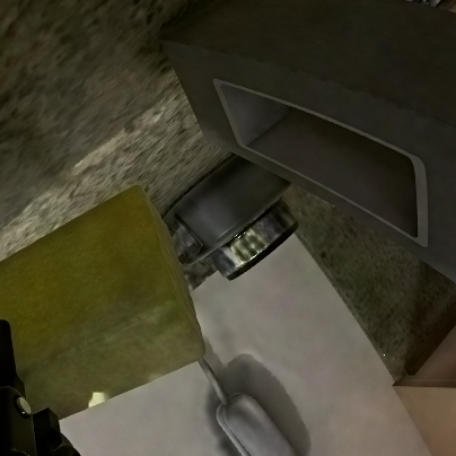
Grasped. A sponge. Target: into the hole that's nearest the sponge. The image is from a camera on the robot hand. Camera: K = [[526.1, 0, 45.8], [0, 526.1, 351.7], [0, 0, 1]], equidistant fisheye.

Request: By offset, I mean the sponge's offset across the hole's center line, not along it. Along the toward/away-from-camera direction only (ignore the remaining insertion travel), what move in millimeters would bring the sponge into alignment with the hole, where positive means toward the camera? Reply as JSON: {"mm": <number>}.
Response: {"mm": 23.7}
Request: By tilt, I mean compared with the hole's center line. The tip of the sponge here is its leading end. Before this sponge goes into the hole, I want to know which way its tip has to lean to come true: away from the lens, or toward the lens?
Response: Away from the lens
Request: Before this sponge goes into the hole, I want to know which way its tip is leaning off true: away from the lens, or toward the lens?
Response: Toward the lens
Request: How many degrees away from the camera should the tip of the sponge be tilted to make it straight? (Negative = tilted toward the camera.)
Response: 19°
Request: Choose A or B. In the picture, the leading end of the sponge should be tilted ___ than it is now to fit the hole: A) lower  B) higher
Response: B
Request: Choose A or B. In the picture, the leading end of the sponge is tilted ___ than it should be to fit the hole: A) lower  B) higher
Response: A
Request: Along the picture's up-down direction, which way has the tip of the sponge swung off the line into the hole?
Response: Downward
